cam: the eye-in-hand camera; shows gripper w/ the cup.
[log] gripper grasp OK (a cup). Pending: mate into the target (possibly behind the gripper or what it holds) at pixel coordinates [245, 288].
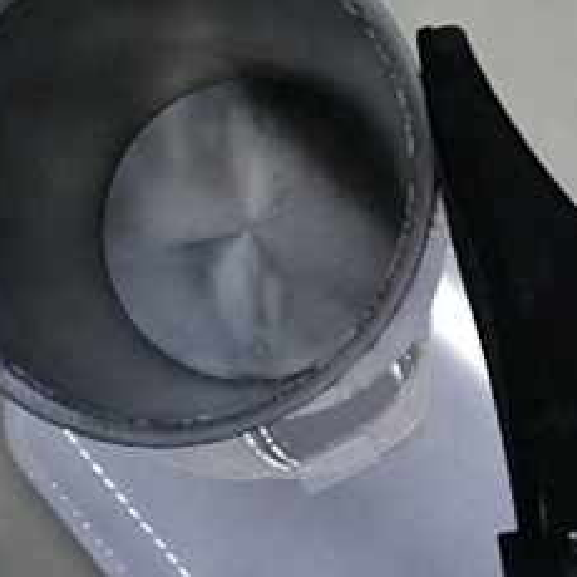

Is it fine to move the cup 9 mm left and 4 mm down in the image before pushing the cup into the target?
Not yet. Tilt the cup's upper end 6° up in the image, pivoting on its lower end. Then make that move, and push it straight in.

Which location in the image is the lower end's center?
x=263, y=236

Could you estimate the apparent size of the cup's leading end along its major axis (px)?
364 px

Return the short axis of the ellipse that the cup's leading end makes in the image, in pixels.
355 px

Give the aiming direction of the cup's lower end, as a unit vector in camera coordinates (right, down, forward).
[0.14, 0.07, 0.99]

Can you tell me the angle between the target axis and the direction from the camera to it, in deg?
14°

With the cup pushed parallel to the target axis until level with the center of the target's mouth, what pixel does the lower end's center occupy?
x=286, y=268

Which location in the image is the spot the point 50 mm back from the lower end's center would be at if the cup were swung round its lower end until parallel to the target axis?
x=211, y=164
